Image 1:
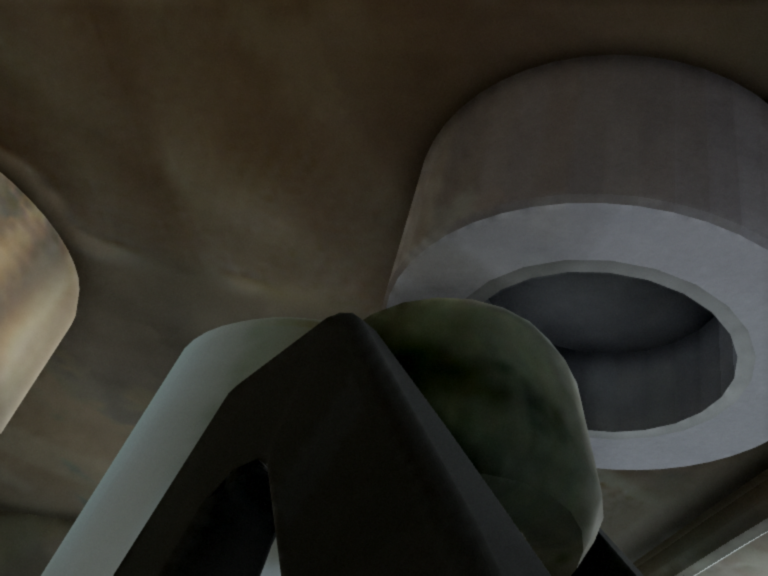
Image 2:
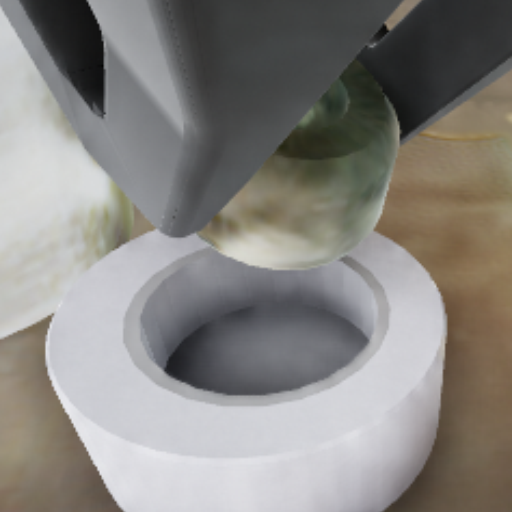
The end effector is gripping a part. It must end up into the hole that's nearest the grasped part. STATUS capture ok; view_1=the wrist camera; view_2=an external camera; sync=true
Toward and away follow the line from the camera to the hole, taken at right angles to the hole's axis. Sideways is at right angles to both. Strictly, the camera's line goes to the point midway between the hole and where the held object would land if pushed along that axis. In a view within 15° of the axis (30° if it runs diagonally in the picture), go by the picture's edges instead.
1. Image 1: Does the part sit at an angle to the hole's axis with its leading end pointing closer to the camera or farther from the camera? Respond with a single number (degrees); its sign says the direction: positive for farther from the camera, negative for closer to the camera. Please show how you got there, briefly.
If it were straight, the part would be seen about 57° from end-on
It's seen about 47° from end-on
Its back end leans 57 - 47 = 10° closer to the camera, so its leading end points farther from the camera
Answer: 10
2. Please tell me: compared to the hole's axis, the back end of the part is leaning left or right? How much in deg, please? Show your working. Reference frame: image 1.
Leading end at [440, 388]
10 mm back along its center line: [446, 477]
If it were straight, that would be at [419, 486]
The difference has a component of 26.0 px right
At about 12.07 px/mm, that's 26.0 / 12.07 = 2.2 mm
Its back end leans asin(2.2 / 10) = 13° that way, so its leading end points left
Answer: Right, 13°
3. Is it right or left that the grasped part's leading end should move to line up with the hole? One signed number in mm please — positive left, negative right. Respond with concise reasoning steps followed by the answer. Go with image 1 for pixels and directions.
Leading end at [440, 388], hole at [593, 360]
Gap along the axis ≈ 6.7 mm
Pushed straight in, it lands at [453, 331]
Its miss has a component of 142.9 px left
Scale that way ≈ 10.61 px/mm
Offset = 142.9 / 10.61 = 13.5 mm
Answer: -13.5
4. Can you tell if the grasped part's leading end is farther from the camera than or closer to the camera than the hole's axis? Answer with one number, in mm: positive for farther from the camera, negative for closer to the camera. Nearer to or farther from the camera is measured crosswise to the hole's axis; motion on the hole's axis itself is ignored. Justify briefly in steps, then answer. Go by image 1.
Image 1: leading end at [440, 388], hole at [593, 360]
Image 2: leading end at [278, 198], hole at [265, 312]
Let g be the gap along the axis, d the offset away from image 1's camera, and s the offset to the right in image 1
s ≈ -13.5 mm
In image 1 it looks 3.8 mm out along the axis: 0.81 g + 0.59 d + 0.06 s = 3.8
In image 2 it looks 3.7 mm across the axis (right is positive): -0.98 d - 0.18 s = 3.7
Solving: g = 6.6 mm, d = -1.3 mm
Answer: -1.3
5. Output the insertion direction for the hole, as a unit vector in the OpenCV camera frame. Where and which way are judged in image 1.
[0.22, -0.75, 0.62]
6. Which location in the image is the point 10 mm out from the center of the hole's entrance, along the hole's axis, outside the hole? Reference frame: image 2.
[253, 245]
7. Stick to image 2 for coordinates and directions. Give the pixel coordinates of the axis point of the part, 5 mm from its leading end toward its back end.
[281, 169]
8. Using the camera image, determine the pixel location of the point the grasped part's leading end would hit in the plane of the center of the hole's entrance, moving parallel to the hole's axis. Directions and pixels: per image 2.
[284, 240]
